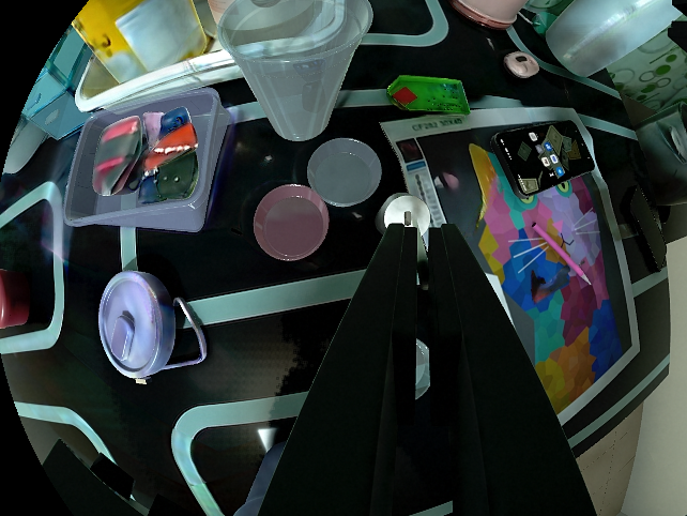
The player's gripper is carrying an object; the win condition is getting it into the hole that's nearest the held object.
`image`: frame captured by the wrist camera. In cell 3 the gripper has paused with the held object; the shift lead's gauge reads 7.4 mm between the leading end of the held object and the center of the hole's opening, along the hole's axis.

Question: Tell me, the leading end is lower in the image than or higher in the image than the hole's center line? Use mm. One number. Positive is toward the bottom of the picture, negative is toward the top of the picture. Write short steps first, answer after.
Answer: Leading end at (415, 225), hole at (407, 218)
Gap along the axis ≈ 7.4 mm
Pushed straight in, it lands at (413, 223)
Its miss has a component of 5.2 px toward the bottom of the picture
Scale that way ≈ 1.56 px/mm
Offset = 5.2 / 1.56 = 3.3 mm
=> 3.3
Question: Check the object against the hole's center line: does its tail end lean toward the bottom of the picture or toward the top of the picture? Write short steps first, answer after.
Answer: Leading end at (415, 225)
50 mm back along its center line: (417, 237)
If it were straight, that would be at (430, 243)
The difference has a component of 6.1 px toward the top of the picture
At about 2.22 px/mm, that's 6.1 / 2.22 = 2.7 mm
Its tail end leans asin(2.7 / 50) = 3° that way, so its leading end points toward the bottom of the picture
=> up
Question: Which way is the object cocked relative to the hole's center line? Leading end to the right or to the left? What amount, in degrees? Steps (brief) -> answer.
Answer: Leading end at (415, 225)
50 mm back along its center line: (417, 237)
If it were straight, that would be at (430, 243)
The difference has a component of 13.2 px to the left
At about 2.24 px/mm, that's 13.2 / 2.24 = 5.9 mm
Its tail end leans asin(5.9 / 50) = 7° that way, so its leading end points to the right
=> right, 7°
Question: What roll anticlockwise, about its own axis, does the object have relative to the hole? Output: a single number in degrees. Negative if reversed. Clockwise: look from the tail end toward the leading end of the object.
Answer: 10
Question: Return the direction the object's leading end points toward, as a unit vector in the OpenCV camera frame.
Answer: [0.01, -0.25, 0.97]
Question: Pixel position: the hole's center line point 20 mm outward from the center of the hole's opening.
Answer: (411, 223)
